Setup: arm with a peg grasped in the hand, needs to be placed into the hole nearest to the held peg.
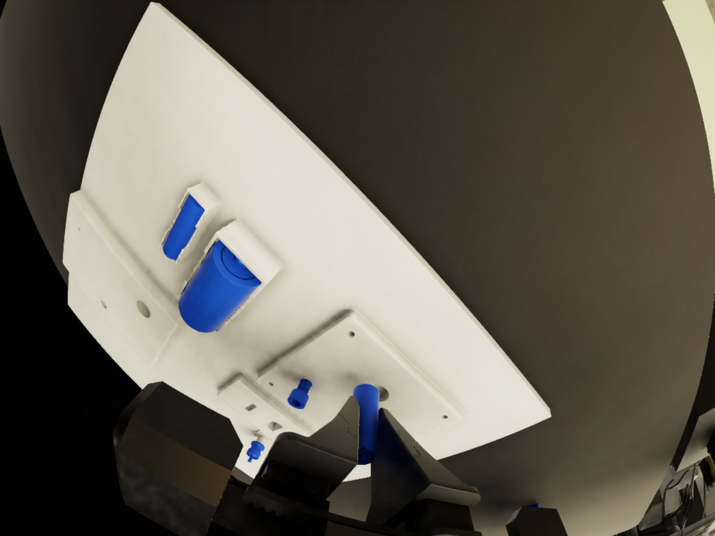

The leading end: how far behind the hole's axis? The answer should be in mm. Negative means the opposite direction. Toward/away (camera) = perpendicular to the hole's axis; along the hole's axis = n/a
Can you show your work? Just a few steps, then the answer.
Leading end at [366, 393], hole at [375, 393]
Gap along the axis ≈ 11.5 mm
Pushed straight in, it lands at [370, 379]
Its miss has a component of 11.8 px toward the viewer
Scale that way ≈ 0.98 px/mm
Offset = 11.8 / 0.98 = 12.0 mm
So: -12.0

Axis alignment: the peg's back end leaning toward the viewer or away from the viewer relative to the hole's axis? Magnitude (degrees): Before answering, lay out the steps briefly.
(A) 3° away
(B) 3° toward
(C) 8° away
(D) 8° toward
If it were straight, the peg would be seen about 51° from end-on
It's seen about 43° from end-on
Its back end leans 51 - 43 = 8° toward the viewer, so its leading end points away from the viewer
So: D

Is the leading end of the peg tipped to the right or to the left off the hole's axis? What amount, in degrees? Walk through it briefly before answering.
Leading end at [366, 393]
30 mm back along its center line: [362, 429]
If it were straight, that would be at [353, 432]
The difference has a component of 7.3 px to the right
At about 1.85 px/mm, that's 7.3 / 1.85 = 3.9 mm
Its back end leans asin(3.9 / 30) = 7° that way, so its leading end points to the left
So: 7° left
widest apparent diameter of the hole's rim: 26 px
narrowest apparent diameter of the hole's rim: 16 px
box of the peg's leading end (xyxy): [353, 383, 379, 402]
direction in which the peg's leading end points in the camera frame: [0.09, -0.36, 0.93]
